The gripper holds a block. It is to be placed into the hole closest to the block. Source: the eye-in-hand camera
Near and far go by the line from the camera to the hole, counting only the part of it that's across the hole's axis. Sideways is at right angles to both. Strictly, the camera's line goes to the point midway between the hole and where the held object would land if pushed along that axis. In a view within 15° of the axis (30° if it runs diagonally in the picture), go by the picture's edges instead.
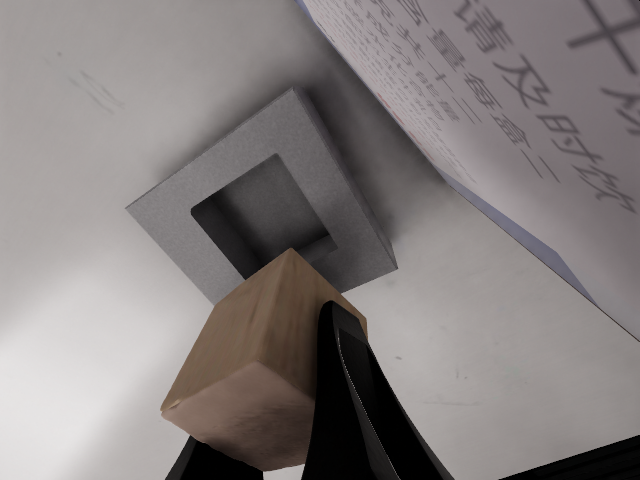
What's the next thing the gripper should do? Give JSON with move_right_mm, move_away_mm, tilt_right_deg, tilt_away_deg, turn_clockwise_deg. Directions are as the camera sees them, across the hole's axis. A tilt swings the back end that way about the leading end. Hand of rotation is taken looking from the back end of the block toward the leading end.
{"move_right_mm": -29.5, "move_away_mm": -29.1, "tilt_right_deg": -3, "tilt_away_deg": -5, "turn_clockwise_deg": 9}
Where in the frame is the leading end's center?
(290, 310)
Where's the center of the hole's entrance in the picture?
(263, 229)
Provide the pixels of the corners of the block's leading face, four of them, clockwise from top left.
(214, 302), (291, 245), (367, 318), (288, 358)
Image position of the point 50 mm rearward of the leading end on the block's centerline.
(268, 403)
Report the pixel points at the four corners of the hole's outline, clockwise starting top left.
(187, 210), (276, 152), (338, 248), (253, 290)
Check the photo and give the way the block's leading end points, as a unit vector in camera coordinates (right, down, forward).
[0.08, -0.53, 0.85]
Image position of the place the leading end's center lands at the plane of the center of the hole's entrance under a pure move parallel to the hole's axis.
(295, 288)
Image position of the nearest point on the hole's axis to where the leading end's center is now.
(253, 246)
